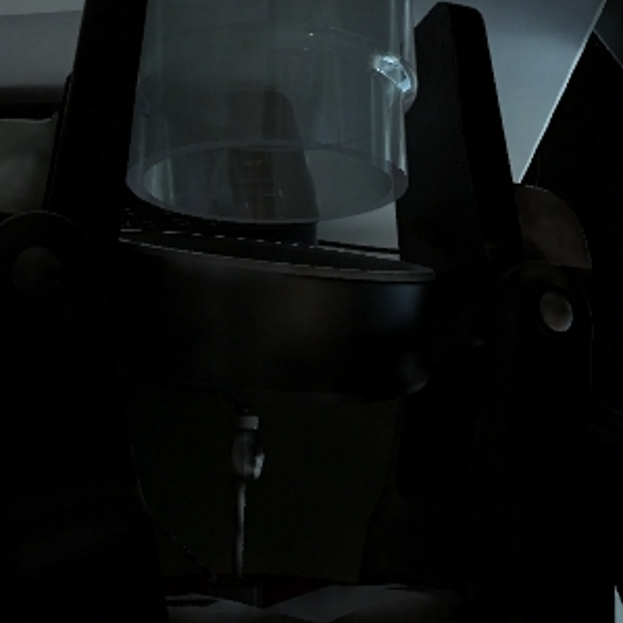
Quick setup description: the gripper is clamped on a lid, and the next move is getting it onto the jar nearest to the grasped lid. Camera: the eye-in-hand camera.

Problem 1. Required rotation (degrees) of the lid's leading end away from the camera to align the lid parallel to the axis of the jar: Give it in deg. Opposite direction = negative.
16.4
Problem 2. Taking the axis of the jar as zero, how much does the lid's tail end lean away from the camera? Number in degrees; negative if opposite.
16.4
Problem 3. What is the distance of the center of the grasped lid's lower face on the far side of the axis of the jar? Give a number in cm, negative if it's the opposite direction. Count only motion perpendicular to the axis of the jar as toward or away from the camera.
-0.07
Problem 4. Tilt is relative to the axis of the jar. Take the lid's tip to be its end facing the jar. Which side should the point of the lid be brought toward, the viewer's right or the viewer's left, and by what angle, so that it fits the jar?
The viewer's left, 5.7°
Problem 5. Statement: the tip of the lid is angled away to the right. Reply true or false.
true
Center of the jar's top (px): (268, 188)
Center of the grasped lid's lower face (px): (266, 249)
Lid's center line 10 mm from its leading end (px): (256, 329)
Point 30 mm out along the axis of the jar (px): (262, 433)
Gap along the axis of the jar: 0.84 cm
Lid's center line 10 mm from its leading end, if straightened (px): (264, 329)
